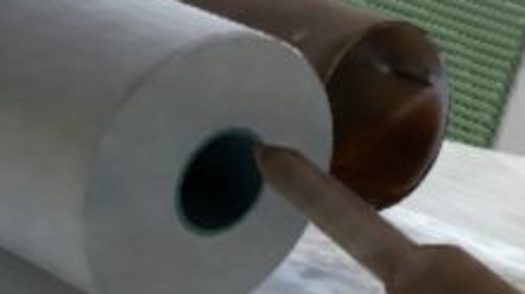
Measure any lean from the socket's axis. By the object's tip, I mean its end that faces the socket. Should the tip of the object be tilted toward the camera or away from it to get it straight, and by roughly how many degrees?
Toward the camera, 8.9°

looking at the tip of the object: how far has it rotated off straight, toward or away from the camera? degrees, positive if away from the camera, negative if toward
+8.9°

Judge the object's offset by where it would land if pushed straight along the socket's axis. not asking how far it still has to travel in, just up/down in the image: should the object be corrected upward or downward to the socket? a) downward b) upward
a

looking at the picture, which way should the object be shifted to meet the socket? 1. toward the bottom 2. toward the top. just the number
1

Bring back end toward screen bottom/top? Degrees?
Toward screen top, 11.2°
